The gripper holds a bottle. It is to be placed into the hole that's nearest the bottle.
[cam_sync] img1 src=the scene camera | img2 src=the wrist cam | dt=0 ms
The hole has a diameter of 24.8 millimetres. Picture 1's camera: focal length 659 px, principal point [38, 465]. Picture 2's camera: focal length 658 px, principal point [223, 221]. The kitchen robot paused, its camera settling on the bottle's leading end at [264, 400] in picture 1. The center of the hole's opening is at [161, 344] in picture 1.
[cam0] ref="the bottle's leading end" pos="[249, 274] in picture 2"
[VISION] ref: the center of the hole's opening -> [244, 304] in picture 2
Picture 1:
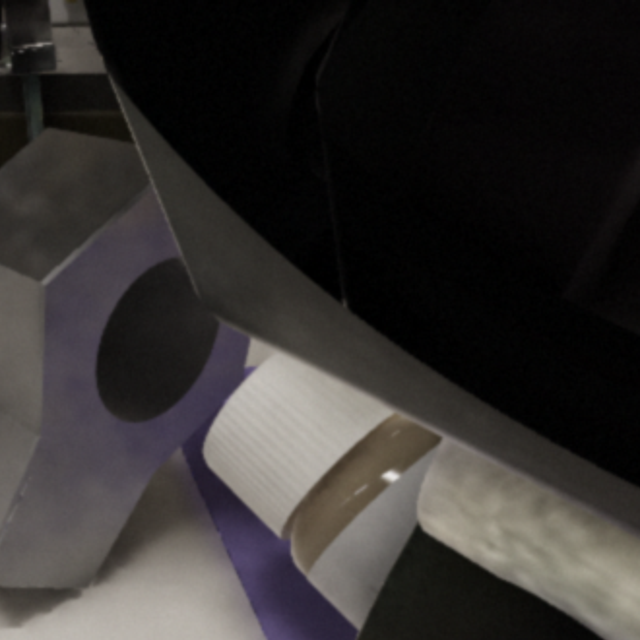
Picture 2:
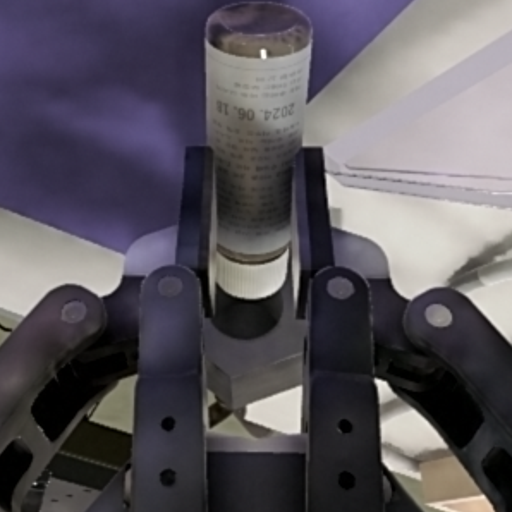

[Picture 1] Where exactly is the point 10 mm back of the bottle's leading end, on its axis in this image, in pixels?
[328, 453]
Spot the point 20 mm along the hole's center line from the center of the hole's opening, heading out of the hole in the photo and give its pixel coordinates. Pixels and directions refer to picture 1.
[276, 397]
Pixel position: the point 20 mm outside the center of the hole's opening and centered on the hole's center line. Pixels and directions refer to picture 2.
[243, 272]
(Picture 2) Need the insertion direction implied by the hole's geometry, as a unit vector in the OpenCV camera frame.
[0.04, 0.56, 0.82]
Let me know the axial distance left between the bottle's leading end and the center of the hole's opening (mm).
20
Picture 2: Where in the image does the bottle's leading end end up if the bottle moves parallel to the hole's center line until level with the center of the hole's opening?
[250, 305]
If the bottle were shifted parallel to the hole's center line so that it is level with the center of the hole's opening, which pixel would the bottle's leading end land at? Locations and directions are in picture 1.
[152, 346]
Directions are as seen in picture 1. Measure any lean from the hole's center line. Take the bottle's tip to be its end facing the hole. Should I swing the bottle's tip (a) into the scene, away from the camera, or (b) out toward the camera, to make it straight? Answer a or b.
a
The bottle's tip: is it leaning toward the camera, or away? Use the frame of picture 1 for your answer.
toward
